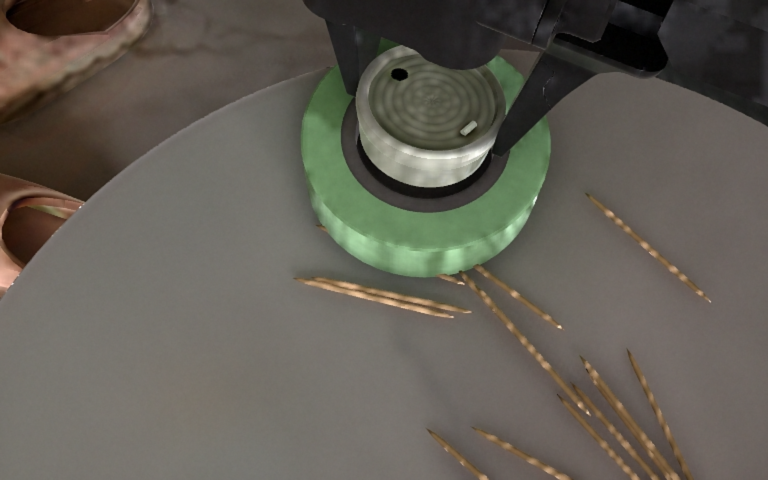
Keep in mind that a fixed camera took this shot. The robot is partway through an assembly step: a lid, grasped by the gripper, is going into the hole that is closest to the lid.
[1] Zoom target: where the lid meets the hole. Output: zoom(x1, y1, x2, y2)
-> zoom(290, 20, 540, 270)
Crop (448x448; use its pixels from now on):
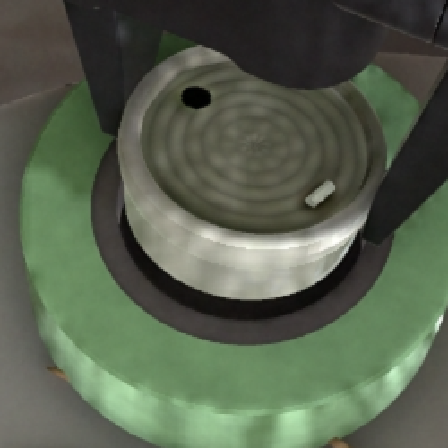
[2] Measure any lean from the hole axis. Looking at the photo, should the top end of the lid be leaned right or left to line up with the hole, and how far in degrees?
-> Left, 3.3°
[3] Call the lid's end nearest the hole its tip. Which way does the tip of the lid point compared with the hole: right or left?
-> Left
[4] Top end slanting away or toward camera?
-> away
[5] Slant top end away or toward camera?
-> toward
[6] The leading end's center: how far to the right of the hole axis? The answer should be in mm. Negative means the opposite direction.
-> -0.5
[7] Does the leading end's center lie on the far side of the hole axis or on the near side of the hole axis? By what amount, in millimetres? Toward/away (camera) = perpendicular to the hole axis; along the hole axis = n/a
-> Near side, 4.5 mm
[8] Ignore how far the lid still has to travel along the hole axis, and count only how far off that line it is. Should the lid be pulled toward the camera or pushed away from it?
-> pushed
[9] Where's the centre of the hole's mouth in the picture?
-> [243, 206]
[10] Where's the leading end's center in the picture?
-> [241, 202]
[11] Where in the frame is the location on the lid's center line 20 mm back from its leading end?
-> [255, 137]
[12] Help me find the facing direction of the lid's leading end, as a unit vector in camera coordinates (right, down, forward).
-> [-0.09, 0.50, 0.86]
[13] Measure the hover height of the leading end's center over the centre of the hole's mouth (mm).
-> 9.2 mm
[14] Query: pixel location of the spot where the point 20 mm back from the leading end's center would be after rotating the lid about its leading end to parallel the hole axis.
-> [247, 148]
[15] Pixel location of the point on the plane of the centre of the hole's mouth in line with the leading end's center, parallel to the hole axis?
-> [238, 225]
